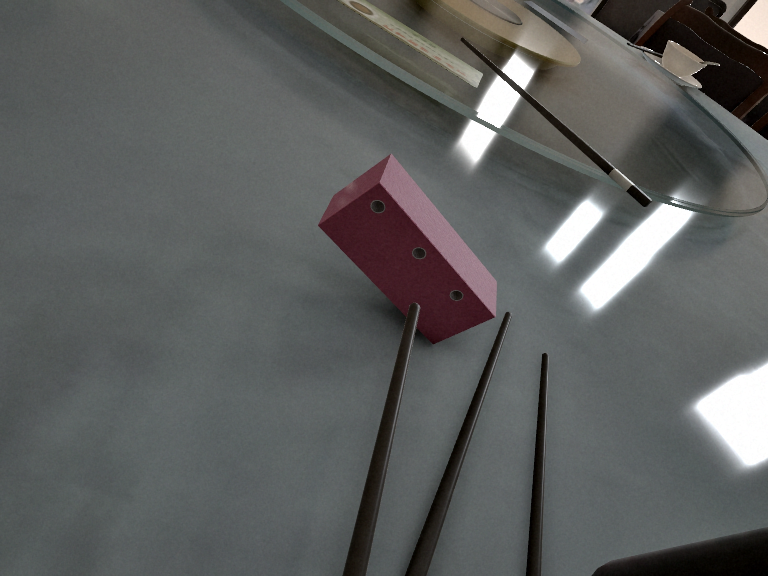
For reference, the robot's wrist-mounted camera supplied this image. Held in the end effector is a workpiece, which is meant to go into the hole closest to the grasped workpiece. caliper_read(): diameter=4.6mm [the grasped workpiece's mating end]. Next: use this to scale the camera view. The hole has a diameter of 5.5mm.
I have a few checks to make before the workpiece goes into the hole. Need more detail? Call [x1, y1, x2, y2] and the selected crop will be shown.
[330, 190, 490, 350]
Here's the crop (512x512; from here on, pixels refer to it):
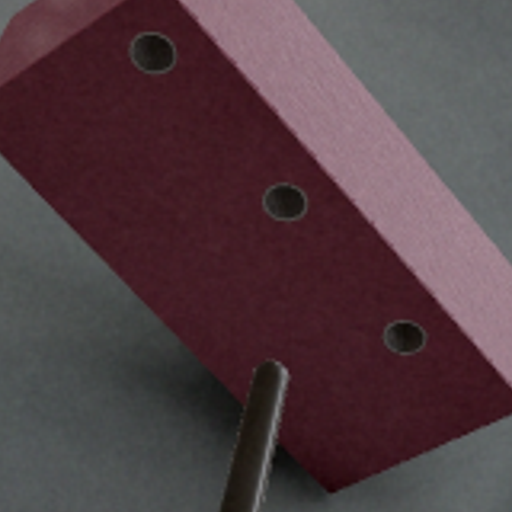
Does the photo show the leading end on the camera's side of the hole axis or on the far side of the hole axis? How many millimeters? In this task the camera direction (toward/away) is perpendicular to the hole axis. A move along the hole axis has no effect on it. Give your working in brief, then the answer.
Leading end at (272, 369), hole at (285, 202)
Gap along the axis ≈ 34.5 mm
Pushed straight in, it lands at (306, 207)
Its miss has a component of 0.4 px away from the camera
Scale that way ≈ 5.82 px/mm
Offset = 0.4 / 5.82 = 0.1 mm
Final answer: 0.1 mm to the far side
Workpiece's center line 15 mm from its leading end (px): (252, 458)
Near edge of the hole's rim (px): (288, 186)
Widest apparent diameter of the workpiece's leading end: 36 px
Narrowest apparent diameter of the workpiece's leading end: 25 px
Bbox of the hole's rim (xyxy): [265, 186, 305, 218]
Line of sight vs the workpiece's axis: 45°
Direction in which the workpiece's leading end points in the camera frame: [0.20, -0.67, 0.71]
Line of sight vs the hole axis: 36°
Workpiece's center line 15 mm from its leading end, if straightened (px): (254, 453)
